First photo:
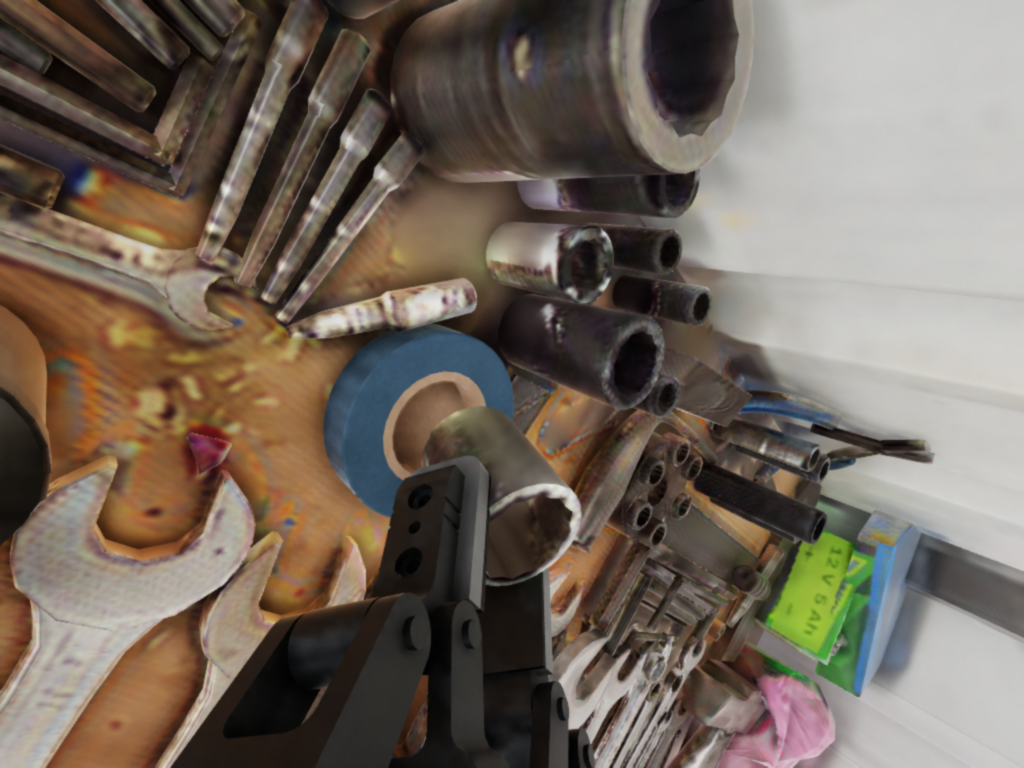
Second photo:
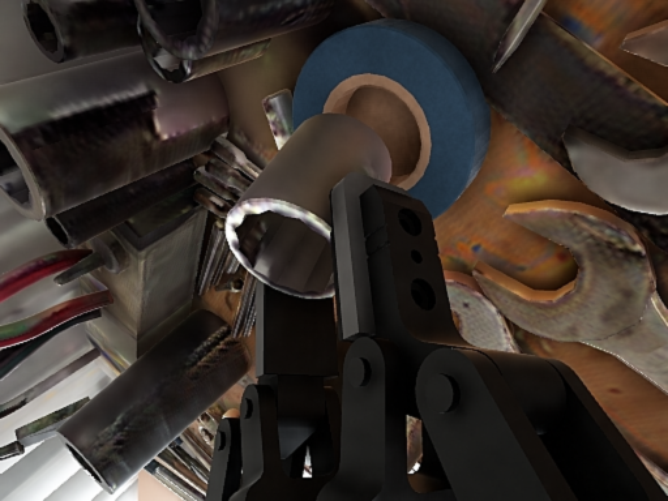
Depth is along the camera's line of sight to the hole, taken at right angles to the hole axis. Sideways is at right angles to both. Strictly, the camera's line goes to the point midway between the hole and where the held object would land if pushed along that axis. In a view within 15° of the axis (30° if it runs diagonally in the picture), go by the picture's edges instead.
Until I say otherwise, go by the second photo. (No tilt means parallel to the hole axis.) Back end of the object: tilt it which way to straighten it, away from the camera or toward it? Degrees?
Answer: Away from the camera, 3°

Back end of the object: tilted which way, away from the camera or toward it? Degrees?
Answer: Toward the camera, 3°

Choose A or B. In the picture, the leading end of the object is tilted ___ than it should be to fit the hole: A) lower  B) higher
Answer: B

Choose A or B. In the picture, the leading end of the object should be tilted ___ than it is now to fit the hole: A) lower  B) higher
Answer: A
